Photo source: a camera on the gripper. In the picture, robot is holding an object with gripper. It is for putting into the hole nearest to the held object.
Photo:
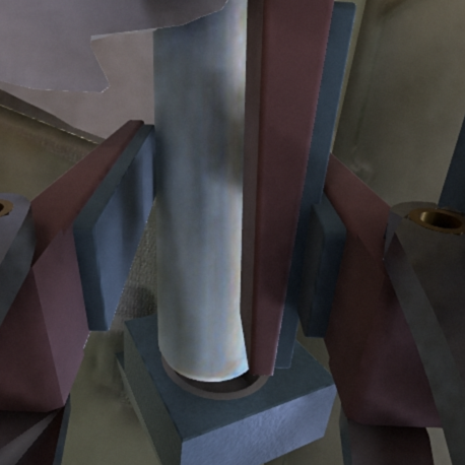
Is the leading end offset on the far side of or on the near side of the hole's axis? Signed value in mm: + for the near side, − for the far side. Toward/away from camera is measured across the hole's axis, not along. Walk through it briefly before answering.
Leading end at (210, 346), hole at (216, 355)
Gap along the axis ≈ 12.4 mm
Pushed straight in, it lands at (207, 373)
Its miss has a component of 18.8 px to the near side
Scale that way ≈ 1.9 px/mm
Offset = 18.8 / 1.9 = 9.9 mm
Answer: 9.9

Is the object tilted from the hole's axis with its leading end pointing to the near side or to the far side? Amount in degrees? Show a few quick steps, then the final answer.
If it were straight, the object would be seen about 49° from end-on
It's seen about 50° from end-on
Its back end leans 50 - 49 = 1° to the far side, so its leading end points to the near side
Answer: 1° to the near side
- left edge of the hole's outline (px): (169, 349)
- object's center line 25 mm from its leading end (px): (210, 285)
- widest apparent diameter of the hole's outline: 95 px
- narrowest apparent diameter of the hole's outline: 66 px
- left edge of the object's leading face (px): (162, 343)
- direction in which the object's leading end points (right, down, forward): [0.01, 0.92, 0.39]
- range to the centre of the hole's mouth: 16.0 cm
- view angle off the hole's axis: 48°
